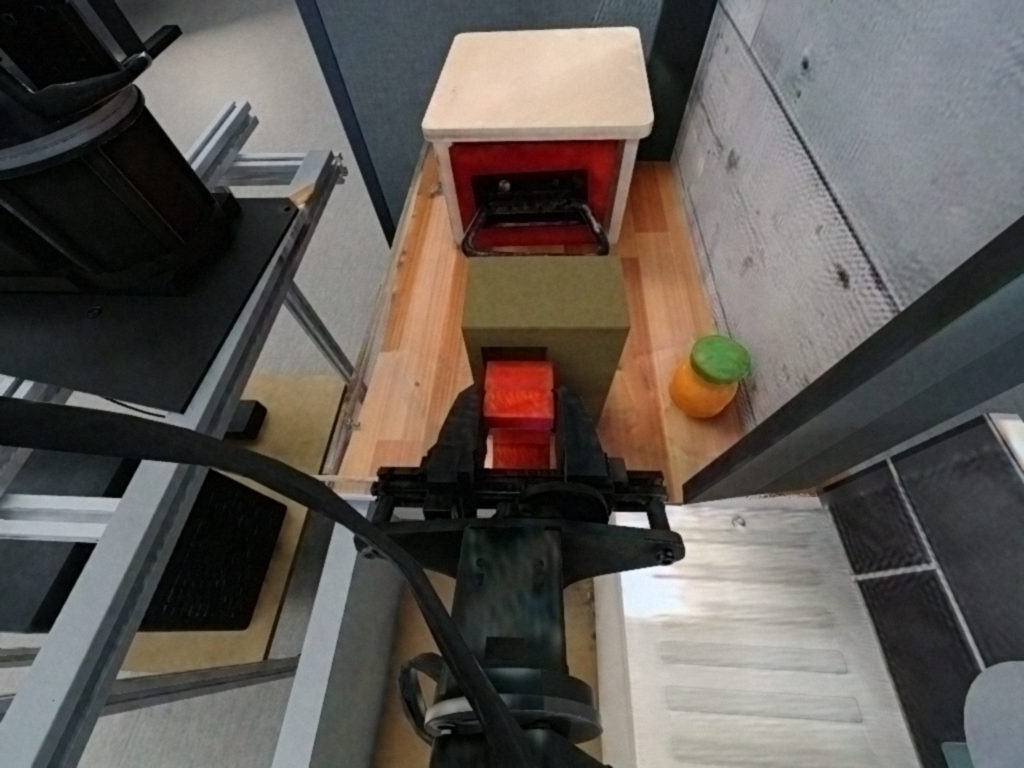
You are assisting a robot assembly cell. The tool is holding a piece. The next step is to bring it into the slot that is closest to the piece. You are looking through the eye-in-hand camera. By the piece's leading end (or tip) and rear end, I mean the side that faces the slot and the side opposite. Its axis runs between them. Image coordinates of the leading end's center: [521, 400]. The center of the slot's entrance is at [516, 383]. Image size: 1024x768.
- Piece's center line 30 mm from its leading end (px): [519, 454]
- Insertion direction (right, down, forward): [0.03, -0.86, 0.51]
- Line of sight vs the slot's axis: 59°
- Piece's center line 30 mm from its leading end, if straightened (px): [520, 458]
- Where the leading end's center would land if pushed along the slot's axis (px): [521, 386]
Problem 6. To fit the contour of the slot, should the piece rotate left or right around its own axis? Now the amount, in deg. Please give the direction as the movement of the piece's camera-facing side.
0°
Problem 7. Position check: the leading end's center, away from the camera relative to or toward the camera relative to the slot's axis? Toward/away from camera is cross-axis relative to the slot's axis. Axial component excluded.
Away
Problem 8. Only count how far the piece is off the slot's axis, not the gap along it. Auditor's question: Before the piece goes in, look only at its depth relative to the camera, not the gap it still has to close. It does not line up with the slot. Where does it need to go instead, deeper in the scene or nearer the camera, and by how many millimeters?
Nearer the camera, 3 mm
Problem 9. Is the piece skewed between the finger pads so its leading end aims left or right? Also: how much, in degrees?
0°
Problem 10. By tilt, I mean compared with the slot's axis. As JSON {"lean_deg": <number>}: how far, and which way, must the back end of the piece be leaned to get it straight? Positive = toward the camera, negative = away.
{"lean_deg": -7}
